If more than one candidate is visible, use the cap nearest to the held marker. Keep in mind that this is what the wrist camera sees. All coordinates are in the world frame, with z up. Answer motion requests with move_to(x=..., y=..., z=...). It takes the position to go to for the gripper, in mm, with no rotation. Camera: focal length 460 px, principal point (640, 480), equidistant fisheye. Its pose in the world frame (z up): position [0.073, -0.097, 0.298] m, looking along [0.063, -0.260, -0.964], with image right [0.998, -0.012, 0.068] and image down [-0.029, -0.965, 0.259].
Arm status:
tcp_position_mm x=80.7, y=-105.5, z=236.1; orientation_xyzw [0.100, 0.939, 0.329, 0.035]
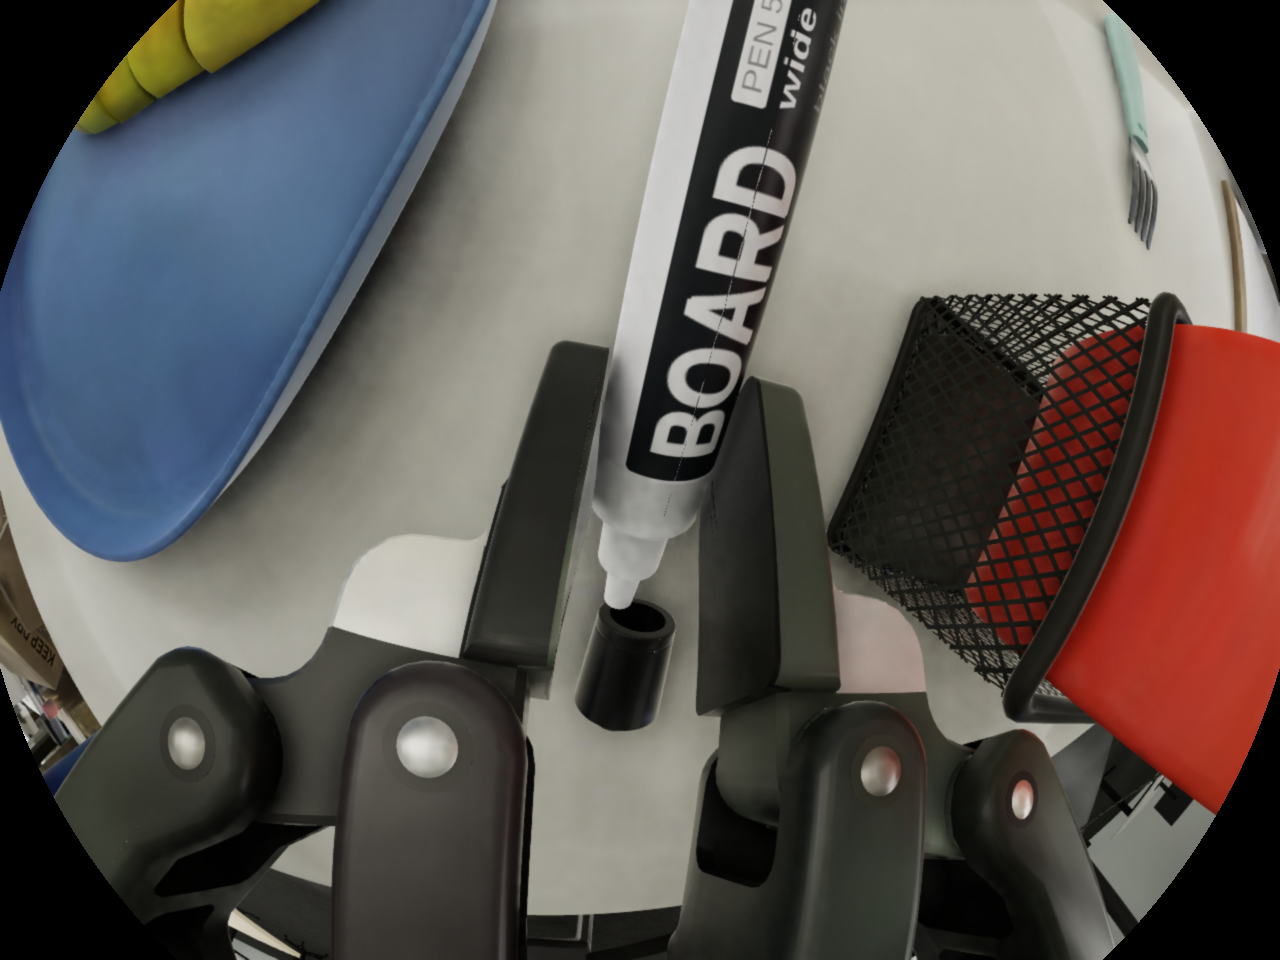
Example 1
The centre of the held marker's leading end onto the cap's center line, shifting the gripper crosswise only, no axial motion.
move_to(x=85.3, y=-106.5, z=235.1)
